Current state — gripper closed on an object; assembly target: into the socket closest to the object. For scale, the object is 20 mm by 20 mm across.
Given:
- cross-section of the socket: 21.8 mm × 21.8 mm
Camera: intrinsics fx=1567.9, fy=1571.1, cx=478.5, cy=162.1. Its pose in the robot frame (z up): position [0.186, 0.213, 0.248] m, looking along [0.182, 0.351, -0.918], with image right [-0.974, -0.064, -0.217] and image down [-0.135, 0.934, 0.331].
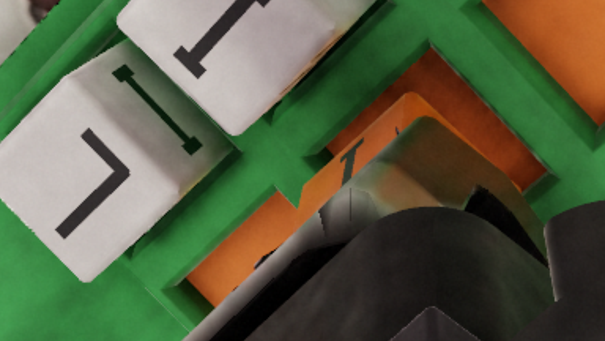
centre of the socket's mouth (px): (428, 168)
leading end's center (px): (412, 188)
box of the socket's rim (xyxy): [303, 41, 557, 288]
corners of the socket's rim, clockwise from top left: (303, 157), (427, 41), (557, 178), (428, 288)
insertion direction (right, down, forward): [0.22, -0.33, 0.92]
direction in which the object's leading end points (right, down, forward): [0.01, -0.46, 0.89]
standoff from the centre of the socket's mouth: 4.3 mm
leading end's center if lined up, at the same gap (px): (419, 179)
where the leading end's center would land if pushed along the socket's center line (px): (421, 176)
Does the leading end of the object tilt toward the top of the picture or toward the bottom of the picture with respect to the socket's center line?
up
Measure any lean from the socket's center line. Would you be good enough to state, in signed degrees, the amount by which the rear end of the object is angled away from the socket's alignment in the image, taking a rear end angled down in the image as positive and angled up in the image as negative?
+7.5°
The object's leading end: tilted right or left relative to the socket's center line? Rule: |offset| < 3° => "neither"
left
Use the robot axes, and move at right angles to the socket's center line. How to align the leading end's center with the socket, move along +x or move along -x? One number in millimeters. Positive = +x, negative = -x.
-0.9
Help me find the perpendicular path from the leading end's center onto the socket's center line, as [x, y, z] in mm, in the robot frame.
[-0.9, -1.3, 0.0]
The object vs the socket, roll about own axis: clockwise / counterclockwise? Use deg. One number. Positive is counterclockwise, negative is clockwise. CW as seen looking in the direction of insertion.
-1.2
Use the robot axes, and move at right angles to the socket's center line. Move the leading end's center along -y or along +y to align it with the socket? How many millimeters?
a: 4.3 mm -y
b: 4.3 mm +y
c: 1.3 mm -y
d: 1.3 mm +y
c
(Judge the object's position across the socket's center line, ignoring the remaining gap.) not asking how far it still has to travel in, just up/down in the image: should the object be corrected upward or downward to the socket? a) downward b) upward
b
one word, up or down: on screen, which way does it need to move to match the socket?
up
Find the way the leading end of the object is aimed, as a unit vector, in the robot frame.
[0.22, -0.12, -0.97]
